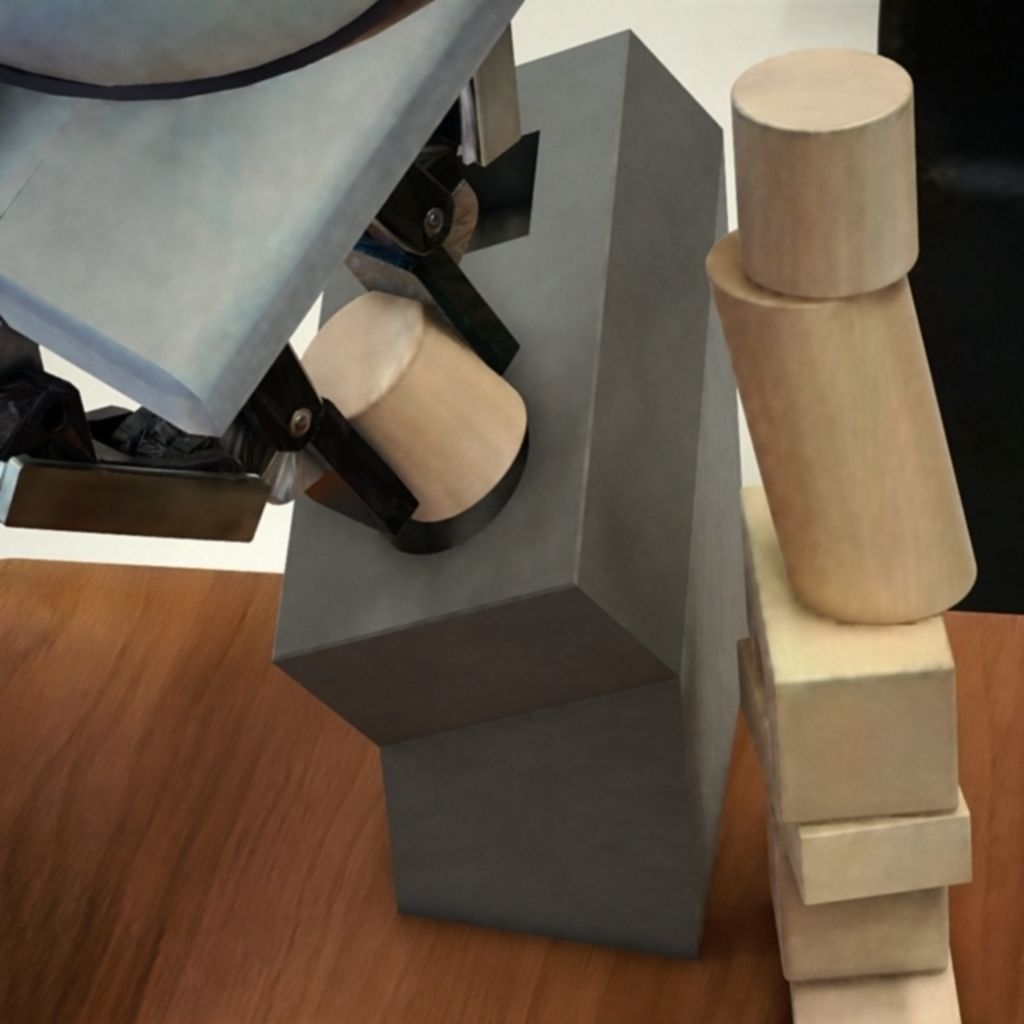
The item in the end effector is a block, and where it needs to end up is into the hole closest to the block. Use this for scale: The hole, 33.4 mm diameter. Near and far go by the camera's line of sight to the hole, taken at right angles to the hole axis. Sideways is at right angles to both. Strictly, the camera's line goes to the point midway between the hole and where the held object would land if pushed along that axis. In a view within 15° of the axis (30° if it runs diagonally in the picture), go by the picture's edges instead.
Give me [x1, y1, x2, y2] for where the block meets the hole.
[310, 280, 630, 600]
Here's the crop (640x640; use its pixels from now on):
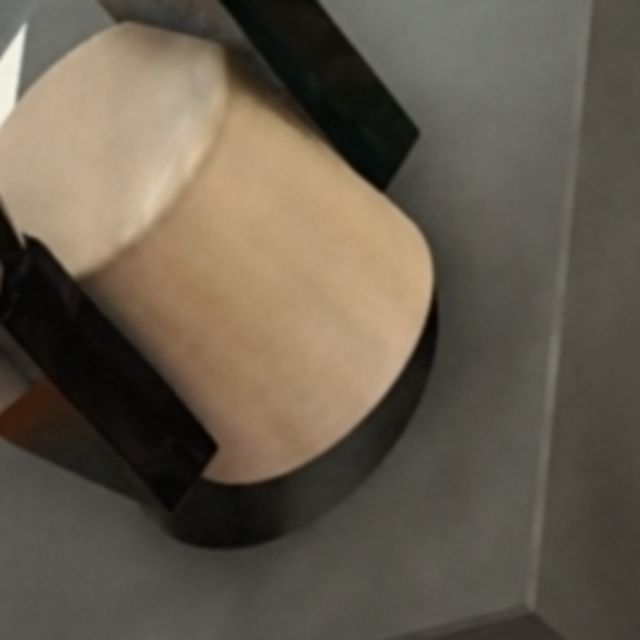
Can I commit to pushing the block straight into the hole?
No. Tilt the block's rear end 8° to the near side, pivoting on its leading end. Shift the block 3.6 mm toward the bottom of the picture and 2.7 mm to the far side. Then push it straight in.
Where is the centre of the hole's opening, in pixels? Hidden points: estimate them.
[277, 380]
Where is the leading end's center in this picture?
[304, 348]
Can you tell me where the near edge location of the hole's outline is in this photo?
[376, 469]
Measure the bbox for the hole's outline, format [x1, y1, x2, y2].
[121, 214, 437, 549]
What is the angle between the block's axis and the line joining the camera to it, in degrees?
55
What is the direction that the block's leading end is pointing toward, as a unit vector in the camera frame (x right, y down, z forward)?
[0.60, 0.55, 0.58]
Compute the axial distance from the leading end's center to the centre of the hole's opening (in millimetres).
2.7
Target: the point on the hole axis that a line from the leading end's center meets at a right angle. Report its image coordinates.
[260, 365]
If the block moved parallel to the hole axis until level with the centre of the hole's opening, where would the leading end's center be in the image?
[321, 363]
